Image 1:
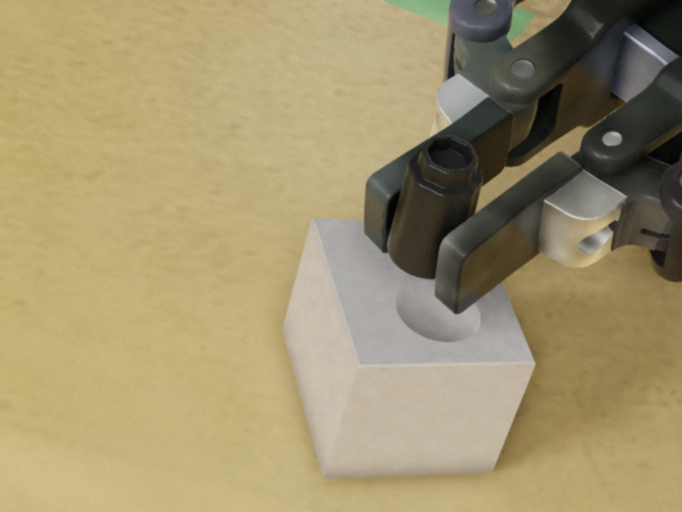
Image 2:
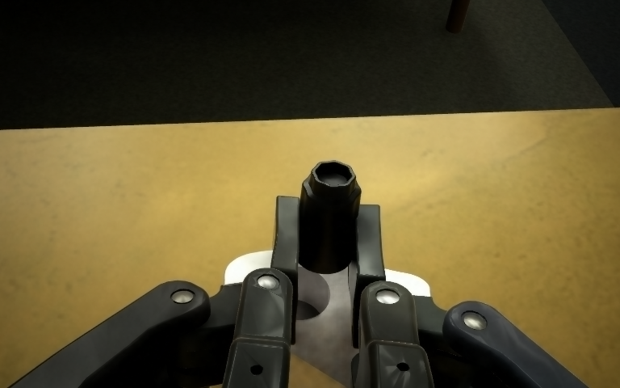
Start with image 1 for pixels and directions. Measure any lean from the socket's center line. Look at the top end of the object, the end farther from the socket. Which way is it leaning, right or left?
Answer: Left
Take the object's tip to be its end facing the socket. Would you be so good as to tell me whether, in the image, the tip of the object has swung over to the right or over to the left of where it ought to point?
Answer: It has swung 3° over to the right.
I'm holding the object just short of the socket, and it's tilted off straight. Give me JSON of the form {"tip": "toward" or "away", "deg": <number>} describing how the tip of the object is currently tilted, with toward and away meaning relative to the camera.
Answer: {"tip": "away", "deg": 6}
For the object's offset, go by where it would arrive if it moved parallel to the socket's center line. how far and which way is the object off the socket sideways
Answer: 7 mm left
